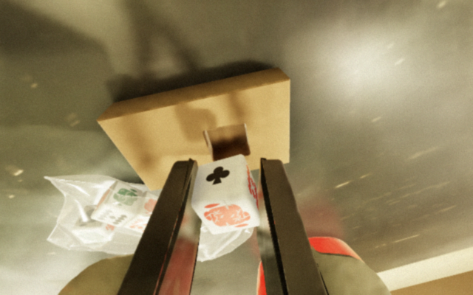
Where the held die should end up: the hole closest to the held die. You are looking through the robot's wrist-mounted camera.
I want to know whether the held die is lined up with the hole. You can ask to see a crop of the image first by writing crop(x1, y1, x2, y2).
crop(140, 110, 290, 260)
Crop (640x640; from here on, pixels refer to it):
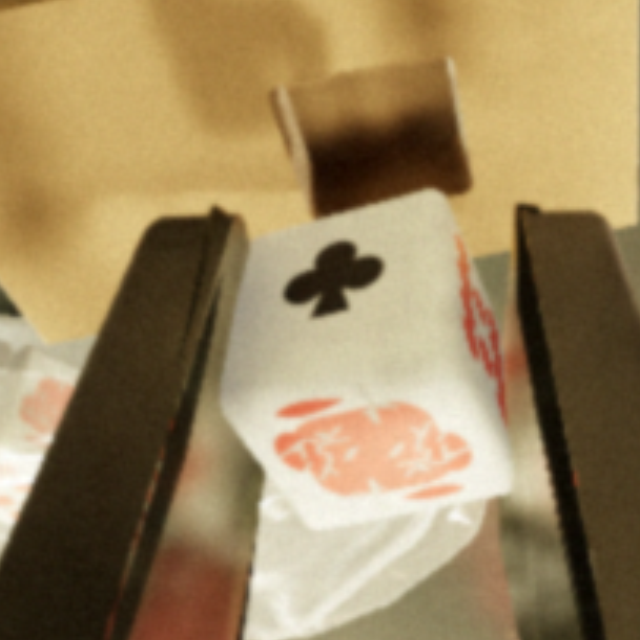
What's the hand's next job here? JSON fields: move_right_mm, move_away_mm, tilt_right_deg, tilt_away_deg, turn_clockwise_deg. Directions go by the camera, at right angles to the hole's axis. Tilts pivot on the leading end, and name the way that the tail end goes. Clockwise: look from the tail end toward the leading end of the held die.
{"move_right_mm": 1.2, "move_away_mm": -0.3, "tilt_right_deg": 6, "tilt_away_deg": 5, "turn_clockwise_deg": 9}
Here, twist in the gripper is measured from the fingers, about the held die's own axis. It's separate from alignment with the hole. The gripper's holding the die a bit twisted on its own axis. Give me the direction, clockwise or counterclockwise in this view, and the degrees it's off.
Counterclockwise, 19°
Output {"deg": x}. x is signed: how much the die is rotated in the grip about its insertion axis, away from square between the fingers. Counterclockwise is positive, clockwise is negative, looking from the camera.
{"deg": 19}
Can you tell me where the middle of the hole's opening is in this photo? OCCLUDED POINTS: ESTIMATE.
x=376, y=143
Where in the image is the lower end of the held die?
x=379, y=280
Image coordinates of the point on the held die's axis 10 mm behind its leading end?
x=373, y=379
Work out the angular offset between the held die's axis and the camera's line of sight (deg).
43
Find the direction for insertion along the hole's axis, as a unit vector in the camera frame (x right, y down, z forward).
[-0.11, -0.62, 0.78]
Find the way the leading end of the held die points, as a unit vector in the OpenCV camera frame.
[0.00, -0.56, 0.83]
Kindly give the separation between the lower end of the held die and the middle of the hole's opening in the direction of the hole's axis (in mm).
17.7
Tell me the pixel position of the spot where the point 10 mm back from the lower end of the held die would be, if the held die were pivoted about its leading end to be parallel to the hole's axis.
x=390, y=385
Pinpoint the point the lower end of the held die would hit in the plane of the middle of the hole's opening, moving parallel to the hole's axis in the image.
x=365, y=147
